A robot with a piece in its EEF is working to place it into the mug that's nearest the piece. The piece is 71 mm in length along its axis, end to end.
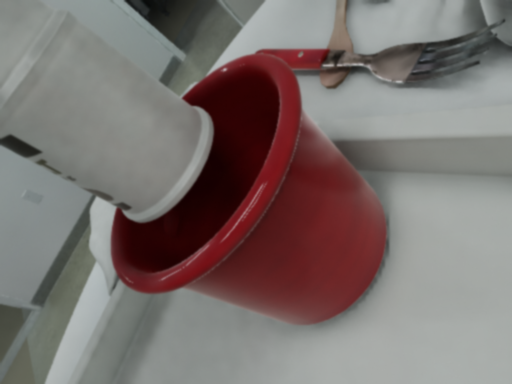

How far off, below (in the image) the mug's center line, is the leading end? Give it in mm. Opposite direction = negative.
5.4
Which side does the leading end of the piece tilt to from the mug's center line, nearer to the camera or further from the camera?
further
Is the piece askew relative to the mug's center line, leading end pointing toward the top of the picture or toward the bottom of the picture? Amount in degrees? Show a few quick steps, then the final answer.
Leading end at (167, 163)
50 mm back along its center line: (12, 64)
If it were straight, that would be at (9, 68)
The difference has a component of 5.7 px toward the top of the picture
At about 3.9 px/mm, that's 5.7 / 3.9 = 1.5 mm
Its back end leans asin(1.5 / 50) = 2° that way, so its leading end points toward the bottom of the picture
Answer: 2 degrees down
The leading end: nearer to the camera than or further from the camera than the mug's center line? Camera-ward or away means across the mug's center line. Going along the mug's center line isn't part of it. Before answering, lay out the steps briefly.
Leading end at (167, 163), mug at (187, 157)
Gap along the axis ≈ 3.0 mm
Pushed straight in, it lands at (174, 167)
Its miss has a component of 6.0 px further from the camera
Scale that way ≈ 1.19 px/mm
Offset = 6.0 / 1.19 = 5.0 mm
Answer: further
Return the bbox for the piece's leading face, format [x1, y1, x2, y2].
[126, 110, 214, 223]
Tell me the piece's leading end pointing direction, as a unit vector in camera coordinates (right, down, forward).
[0.61, 0.45, 0.66]
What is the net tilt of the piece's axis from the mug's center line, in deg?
4
